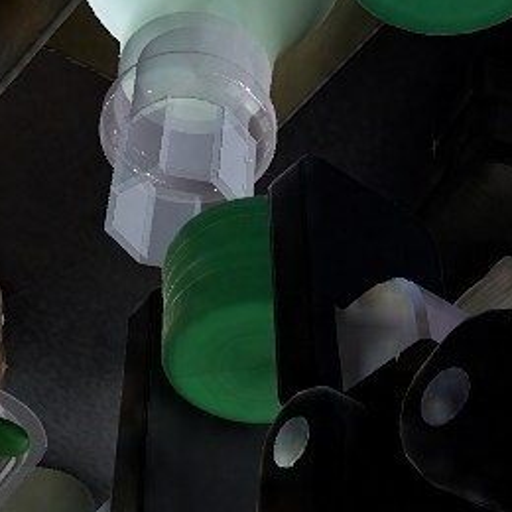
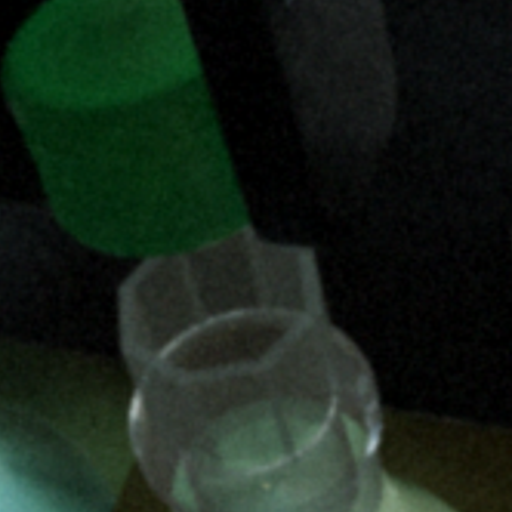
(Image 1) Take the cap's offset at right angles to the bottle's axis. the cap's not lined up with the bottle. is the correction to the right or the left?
to the left

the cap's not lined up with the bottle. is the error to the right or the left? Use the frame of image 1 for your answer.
to the right

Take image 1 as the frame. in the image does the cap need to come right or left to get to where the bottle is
left

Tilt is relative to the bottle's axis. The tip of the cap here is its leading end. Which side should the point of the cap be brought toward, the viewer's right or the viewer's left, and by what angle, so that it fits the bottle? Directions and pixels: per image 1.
The viewer's right, 3°

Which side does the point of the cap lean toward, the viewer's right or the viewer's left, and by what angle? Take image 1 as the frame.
The viewer's left, 3°

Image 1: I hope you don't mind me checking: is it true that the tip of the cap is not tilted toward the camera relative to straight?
Yes
